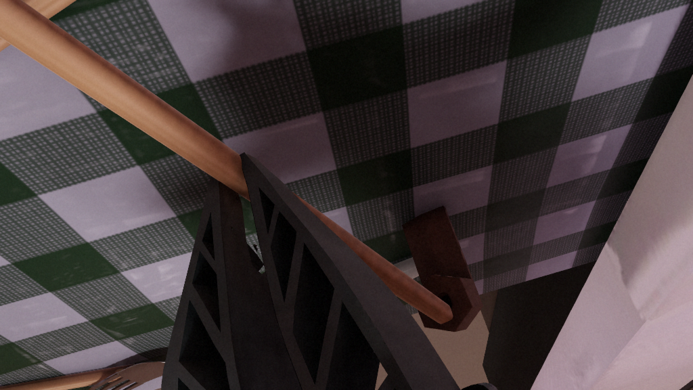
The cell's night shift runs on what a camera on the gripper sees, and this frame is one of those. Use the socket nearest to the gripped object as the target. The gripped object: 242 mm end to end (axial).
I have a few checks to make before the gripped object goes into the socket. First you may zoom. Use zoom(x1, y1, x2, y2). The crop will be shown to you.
zoom(390, 250, 490, 350)
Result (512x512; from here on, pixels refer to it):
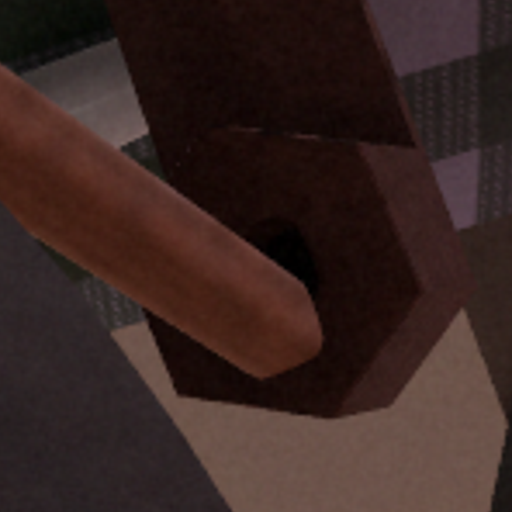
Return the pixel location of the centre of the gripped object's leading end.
x=280, y=331
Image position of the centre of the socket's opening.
x=266, y=270
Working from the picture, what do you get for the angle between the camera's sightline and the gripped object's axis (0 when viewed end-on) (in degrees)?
25 degrees
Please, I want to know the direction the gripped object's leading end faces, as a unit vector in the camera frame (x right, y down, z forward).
[0.47, 0.38, 0.80]
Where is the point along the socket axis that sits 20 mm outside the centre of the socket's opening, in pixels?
x=191, y=273
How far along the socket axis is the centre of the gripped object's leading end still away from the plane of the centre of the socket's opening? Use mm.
Can't tell exactly from nearly end-on: about 0 to 24 mm. A side view would settle it.
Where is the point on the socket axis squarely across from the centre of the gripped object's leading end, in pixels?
x=225, y=272
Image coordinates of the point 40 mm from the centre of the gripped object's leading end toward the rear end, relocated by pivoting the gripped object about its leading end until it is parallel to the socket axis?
x=110, y=351
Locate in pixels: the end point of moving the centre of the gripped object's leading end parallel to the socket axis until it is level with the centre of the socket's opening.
x=319, y=327
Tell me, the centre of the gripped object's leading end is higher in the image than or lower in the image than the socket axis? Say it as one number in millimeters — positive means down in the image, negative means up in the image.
4.0
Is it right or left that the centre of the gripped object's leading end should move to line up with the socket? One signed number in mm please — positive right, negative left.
-3.7
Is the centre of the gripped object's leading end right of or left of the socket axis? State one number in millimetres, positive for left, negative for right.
-3.7
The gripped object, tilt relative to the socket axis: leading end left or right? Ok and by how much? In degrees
Right, 7 degrees
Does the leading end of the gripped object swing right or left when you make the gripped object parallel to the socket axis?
Left
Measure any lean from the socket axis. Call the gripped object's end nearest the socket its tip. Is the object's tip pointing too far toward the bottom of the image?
Yes
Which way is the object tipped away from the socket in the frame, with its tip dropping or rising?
dropping
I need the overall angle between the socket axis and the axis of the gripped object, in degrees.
17 degrees
